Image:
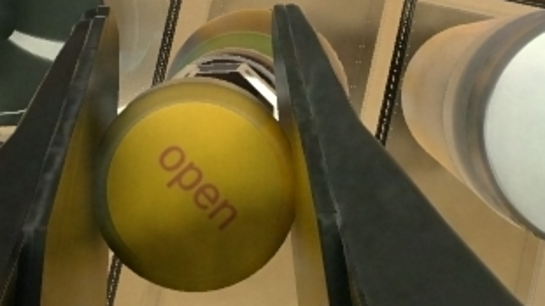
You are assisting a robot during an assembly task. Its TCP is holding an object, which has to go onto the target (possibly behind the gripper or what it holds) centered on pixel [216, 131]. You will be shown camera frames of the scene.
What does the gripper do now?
Tilt the object's back end 7° left and 3° up in the image, pivoting on its leading end. Move the object 1.7 mm right and 5.6 mm up in the image. Then slide it straight on.

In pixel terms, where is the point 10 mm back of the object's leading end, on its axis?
[194, 185]

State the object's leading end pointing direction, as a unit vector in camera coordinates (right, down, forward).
[0.02, 0.02, 1.00]

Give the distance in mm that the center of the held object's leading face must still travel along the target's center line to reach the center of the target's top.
Hard to tell from nearly end-on: roughly 1 to 17 mm. A side view would settle it.

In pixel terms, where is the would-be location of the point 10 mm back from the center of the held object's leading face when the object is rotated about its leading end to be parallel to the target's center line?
[186, 182]

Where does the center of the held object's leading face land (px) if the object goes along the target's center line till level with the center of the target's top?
[207, 160]

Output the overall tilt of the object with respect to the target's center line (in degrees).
8°
